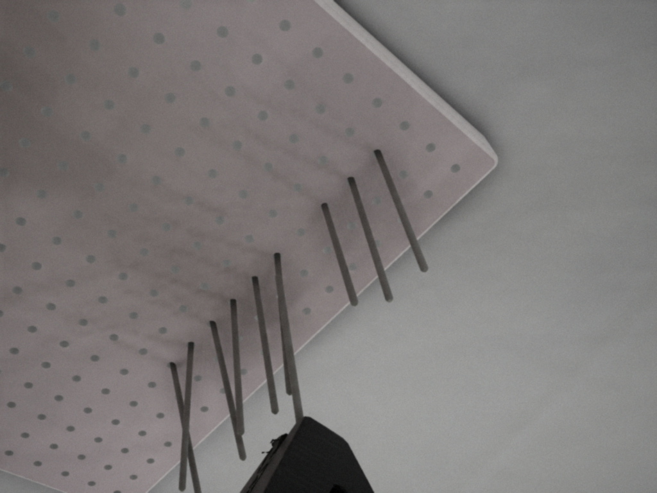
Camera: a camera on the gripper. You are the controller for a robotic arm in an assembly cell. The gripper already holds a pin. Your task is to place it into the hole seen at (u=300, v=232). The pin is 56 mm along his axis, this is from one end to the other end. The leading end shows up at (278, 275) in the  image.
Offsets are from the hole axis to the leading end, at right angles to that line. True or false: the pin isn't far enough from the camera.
True
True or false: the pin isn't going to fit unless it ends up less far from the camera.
False
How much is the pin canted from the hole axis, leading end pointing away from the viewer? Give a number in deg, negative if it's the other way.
-4
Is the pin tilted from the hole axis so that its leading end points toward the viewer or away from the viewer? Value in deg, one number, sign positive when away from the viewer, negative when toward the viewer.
-4
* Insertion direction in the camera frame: [-0.14, -0.59, 0.79]
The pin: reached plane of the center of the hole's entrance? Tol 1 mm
No
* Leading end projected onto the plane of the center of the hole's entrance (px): (271, 231)
